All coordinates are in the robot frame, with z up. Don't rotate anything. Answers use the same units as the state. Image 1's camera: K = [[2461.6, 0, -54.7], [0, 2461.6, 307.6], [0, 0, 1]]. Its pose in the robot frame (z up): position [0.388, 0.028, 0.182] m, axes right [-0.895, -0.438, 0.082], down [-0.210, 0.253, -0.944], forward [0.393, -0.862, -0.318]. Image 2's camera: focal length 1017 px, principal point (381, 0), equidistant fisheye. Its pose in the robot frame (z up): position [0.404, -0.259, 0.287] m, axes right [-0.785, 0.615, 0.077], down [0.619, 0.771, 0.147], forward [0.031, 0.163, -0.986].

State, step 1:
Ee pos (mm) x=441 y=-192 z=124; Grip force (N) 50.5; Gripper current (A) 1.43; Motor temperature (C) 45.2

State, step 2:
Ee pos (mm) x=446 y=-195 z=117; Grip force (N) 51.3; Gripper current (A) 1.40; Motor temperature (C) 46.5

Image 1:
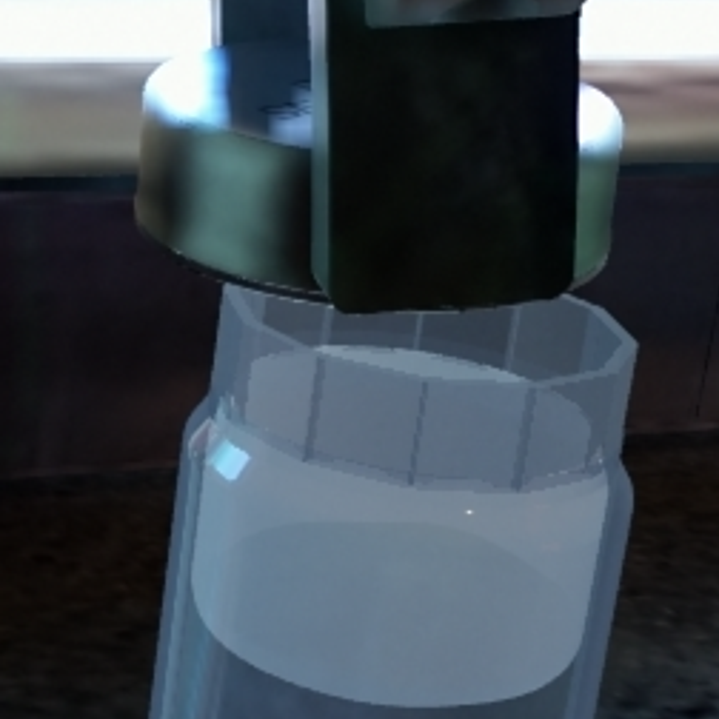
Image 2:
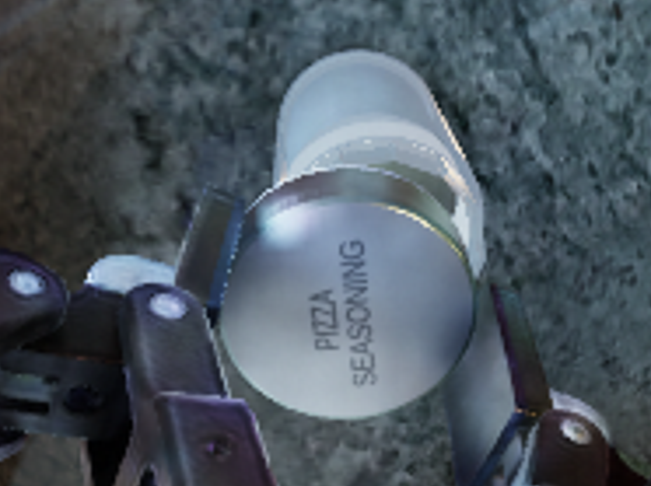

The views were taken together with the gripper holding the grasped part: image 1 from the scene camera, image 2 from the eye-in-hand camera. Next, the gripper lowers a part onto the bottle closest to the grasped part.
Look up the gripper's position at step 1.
x=441 y=-192 z=124
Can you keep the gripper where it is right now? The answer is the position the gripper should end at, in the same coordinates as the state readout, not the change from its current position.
x=446 y=-195 z=117
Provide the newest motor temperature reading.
46.5 C
